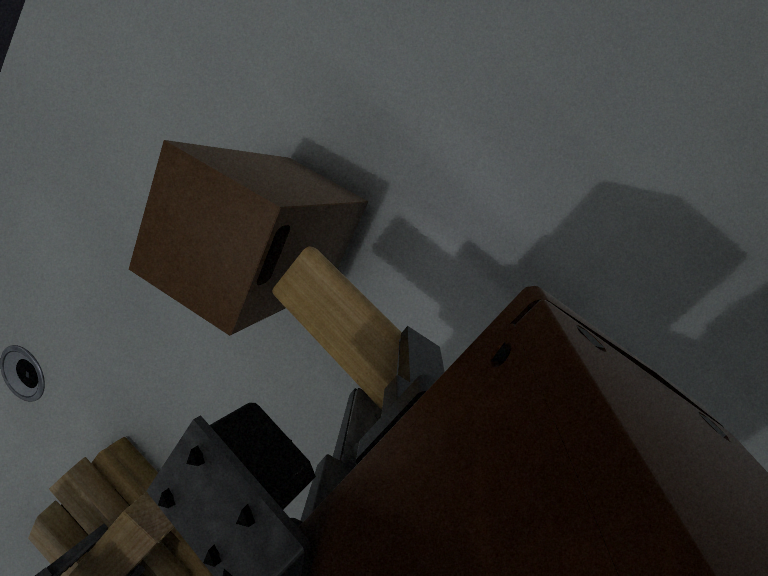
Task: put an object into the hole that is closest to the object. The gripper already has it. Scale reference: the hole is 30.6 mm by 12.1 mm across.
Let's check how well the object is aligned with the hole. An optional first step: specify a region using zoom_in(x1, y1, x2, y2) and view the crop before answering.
zoom_in(190, 180, 430, 420)
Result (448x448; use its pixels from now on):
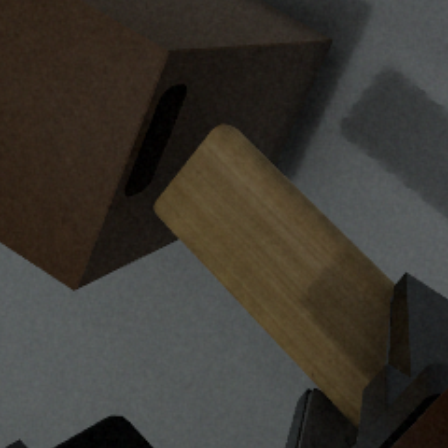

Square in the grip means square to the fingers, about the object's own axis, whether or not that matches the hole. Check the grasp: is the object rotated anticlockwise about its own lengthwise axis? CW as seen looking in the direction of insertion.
no

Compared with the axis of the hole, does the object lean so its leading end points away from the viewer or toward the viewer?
away

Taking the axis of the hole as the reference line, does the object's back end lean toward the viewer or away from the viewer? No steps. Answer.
toward

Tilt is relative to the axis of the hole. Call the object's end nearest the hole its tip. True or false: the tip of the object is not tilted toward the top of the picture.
False

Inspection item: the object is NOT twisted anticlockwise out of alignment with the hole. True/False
True

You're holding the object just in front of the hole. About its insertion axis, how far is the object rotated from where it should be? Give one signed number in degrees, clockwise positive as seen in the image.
+10°

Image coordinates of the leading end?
(191, 166)

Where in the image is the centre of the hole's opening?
(155, 141)

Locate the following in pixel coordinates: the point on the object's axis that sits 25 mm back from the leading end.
(260, 236)

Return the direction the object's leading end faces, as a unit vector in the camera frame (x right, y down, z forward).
[-0.70, -0.67, 0.26]

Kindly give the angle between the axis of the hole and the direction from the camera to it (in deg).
66

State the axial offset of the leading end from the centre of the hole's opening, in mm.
10

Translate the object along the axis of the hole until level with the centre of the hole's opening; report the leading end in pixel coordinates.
(158, 146)
